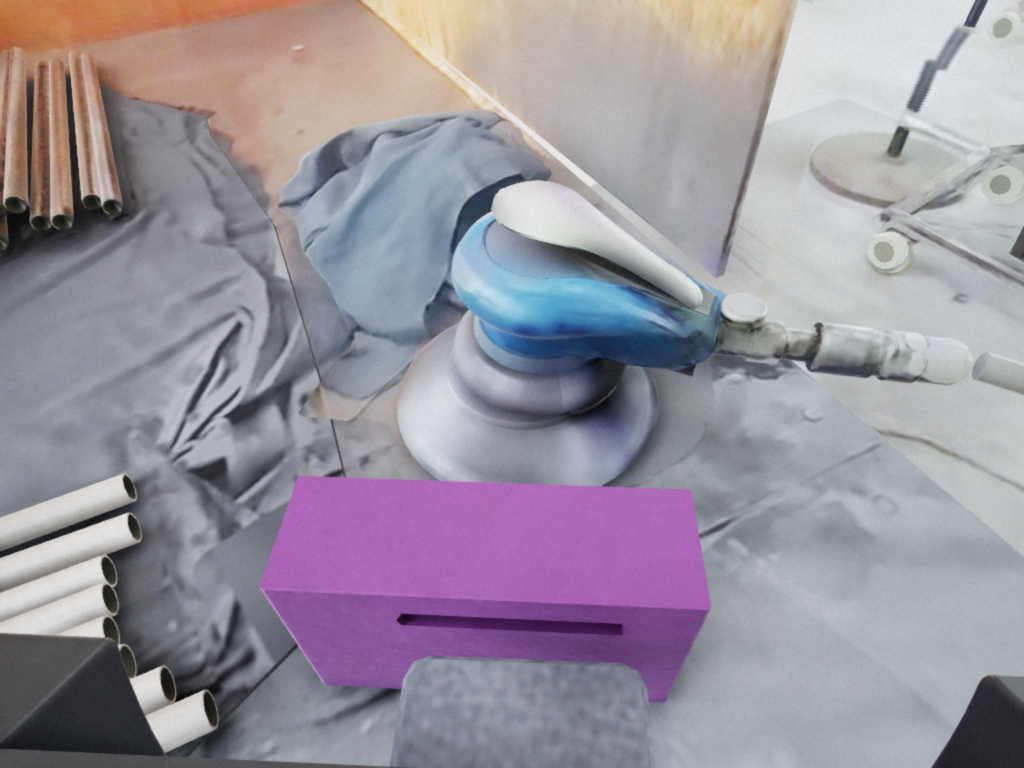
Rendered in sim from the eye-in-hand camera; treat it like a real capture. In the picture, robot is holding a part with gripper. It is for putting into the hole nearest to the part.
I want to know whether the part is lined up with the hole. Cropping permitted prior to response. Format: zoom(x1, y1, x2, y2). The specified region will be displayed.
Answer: zoom(310, 308, 770, 768)
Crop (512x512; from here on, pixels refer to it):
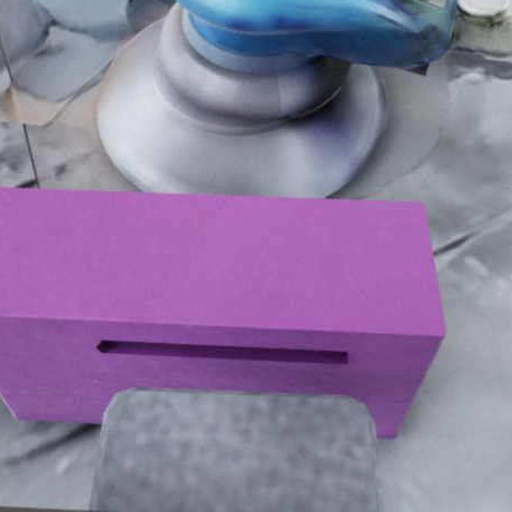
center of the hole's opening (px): (223, 352)
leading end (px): (239, 390)
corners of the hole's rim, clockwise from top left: (93, 339), (354, 351), (351, 364), (97, 352)
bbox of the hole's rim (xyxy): [93, 339, 354, 364]
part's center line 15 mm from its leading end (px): (237, 462)
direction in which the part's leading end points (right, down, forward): [0.04, -0.70, 0.71]
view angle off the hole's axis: 67°
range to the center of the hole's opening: 18.1 cm
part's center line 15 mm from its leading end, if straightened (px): (236, 463)
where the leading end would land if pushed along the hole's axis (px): (241, 347)
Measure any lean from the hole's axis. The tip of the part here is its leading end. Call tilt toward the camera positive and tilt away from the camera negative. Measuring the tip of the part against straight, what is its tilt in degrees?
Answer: -2°
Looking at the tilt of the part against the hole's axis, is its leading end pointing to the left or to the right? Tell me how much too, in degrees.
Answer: 1° left
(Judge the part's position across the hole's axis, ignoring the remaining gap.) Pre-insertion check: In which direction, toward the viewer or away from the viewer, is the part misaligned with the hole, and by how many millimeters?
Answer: Toward the viewer, 4 mm
